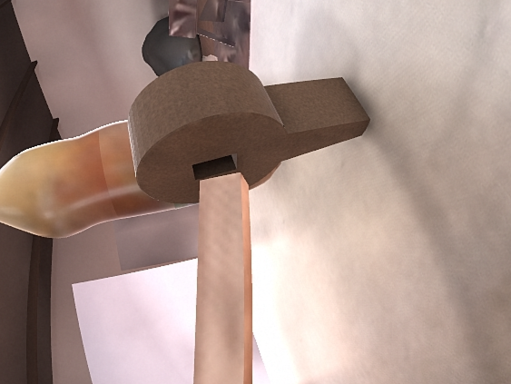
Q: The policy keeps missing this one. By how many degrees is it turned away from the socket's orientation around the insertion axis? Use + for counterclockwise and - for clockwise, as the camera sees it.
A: 19°

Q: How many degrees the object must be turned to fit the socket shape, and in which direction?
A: 19° clockwise

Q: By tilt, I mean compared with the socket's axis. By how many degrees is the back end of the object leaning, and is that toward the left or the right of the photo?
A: 15°, toward the left.

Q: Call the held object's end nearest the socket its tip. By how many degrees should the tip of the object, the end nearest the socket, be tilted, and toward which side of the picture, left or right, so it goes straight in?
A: 15° to the left

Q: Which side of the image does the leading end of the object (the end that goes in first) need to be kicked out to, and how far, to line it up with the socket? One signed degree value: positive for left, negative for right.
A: 15°

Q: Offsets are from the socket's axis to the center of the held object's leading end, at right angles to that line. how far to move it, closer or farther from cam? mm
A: farther, 10.8 mm

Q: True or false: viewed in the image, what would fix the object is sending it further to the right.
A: False

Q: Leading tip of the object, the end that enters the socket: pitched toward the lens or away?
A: Away

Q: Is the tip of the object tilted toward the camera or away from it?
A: away
